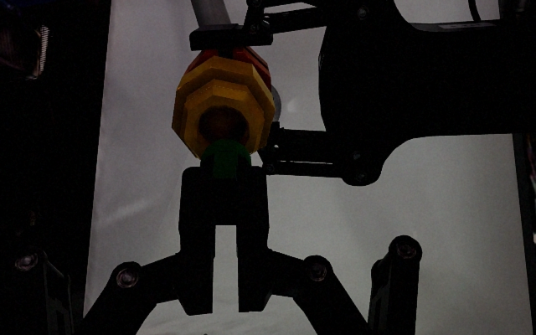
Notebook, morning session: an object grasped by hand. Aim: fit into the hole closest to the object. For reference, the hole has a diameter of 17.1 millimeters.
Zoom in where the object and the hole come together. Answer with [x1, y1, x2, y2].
[150, 100, 300, 250]
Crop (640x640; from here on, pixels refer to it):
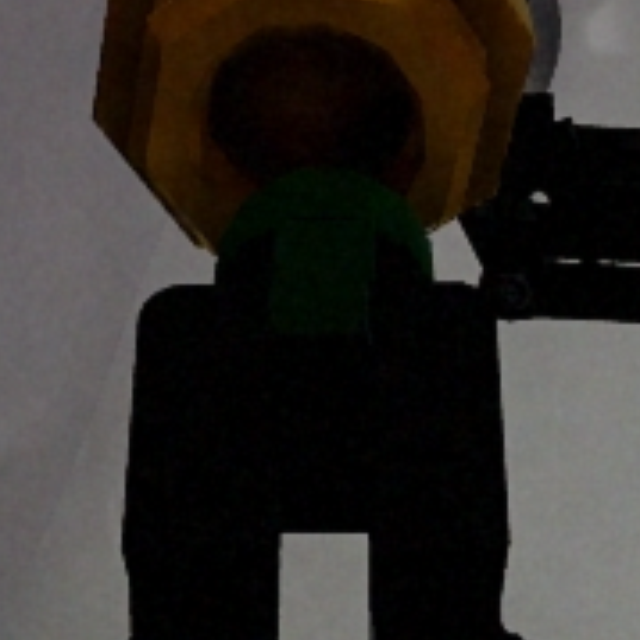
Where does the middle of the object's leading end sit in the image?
(326,250)
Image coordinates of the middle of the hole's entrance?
(307,135)
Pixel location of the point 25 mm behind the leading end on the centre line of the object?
(321,420)
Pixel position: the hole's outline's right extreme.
(418,146)
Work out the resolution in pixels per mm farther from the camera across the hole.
11.5
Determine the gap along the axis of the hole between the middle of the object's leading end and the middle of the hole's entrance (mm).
7.7 mm
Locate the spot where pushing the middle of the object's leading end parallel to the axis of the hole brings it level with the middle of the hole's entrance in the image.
(329,208)
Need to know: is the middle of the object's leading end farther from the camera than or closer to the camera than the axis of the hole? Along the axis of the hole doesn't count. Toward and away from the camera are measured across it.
farther
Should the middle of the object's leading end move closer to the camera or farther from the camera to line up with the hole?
closer
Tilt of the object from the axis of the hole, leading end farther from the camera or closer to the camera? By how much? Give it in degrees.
0 deg
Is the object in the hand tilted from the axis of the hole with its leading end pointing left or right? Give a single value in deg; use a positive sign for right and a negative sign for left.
-1
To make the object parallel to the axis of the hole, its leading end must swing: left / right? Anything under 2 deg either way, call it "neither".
neither
